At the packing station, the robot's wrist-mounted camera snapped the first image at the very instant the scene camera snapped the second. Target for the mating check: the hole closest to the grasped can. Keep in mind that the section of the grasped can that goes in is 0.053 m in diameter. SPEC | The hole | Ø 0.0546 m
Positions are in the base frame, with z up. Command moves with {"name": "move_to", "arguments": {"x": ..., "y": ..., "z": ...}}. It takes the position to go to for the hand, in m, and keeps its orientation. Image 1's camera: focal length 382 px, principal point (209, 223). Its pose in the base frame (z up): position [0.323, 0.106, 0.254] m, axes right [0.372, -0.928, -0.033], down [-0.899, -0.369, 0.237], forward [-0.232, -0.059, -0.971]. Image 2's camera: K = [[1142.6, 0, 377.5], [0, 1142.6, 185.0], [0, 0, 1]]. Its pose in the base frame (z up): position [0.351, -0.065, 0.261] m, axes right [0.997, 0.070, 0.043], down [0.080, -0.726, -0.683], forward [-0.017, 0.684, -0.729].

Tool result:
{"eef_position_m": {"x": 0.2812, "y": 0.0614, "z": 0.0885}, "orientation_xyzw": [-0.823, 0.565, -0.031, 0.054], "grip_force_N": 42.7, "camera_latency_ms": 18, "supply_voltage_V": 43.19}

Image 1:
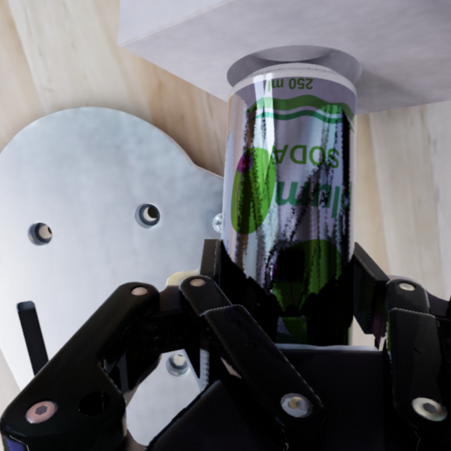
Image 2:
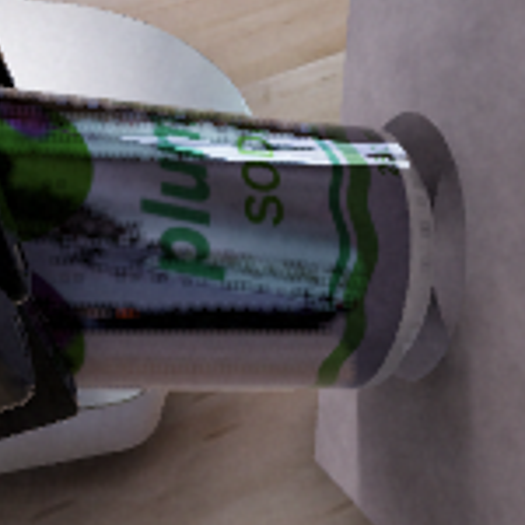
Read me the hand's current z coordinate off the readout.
0.0885
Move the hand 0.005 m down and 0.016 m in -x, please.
{"name": "move_to", "arguments": {"x": 0.2652, "y": 0.0614, "z": 0.0835}}
